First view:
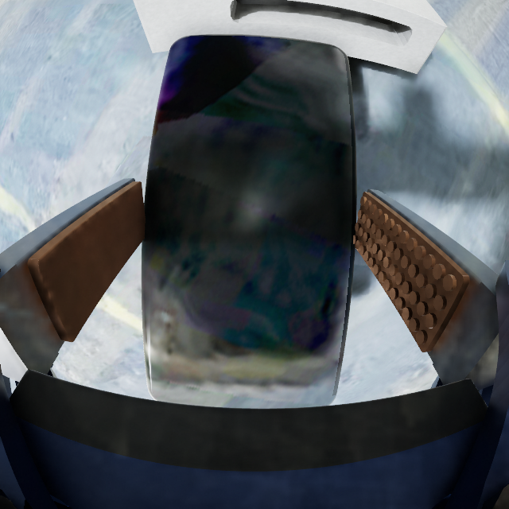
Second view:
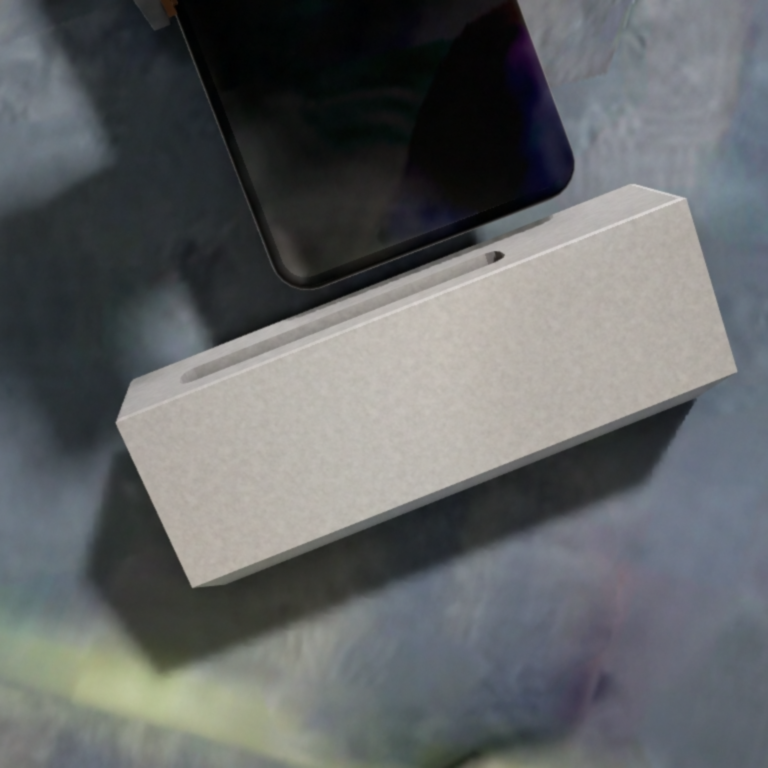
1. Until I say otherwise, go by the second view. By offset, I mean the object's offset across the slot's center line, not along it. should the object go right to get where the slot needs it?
no

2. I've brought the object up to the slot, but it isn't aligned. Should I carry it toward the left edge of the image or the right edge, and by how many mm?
The left edge, 27 mm

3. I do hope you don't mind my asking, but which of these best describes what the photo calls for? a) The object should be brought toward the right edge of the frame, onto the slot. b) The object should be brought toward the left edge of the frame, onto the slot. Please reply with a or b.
b

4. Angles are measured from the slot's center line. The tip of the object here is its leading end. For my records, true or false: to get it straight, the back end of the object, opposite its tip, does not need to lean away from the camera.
True

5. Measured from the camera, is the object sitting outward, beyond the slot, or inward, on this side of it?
Outward
